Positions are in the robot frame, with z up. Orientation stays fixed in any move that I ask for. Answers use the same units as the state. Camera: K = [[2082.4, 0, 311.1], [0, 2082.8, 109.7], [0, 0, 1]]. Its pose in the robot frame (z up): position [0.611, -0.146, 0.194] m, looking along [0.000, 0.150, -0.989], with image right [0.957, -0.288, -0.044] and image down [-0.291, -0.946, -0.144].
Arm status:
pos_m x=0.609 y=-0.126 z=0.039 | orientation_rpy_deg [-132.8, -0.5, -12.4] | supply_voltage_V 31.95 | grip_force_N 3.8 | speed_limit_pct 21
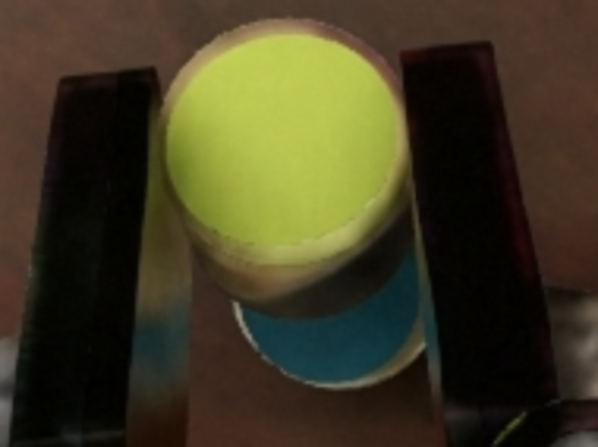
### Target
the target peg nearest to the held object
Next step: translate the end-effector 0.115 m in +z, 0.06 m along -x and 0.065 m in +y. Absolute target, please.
x=0.549 y=-0.061 z=0.154
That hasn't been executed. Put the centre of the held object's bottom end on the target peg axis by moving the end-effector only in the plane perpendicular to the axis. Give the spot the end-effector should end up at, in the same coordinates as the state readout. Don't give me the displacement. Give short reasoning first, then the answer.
Now at x=0.609 y=-0.126 z=0.039
Move by x=0.001 y=-0.005 z=0.000
x: 0.609 + 0.001 = 0.610
y: -0.126 - 0.005 = -0.131
z: 0.039 + 0.000 = 0.039
=> x=0.610 y=-0.131 z=0.039
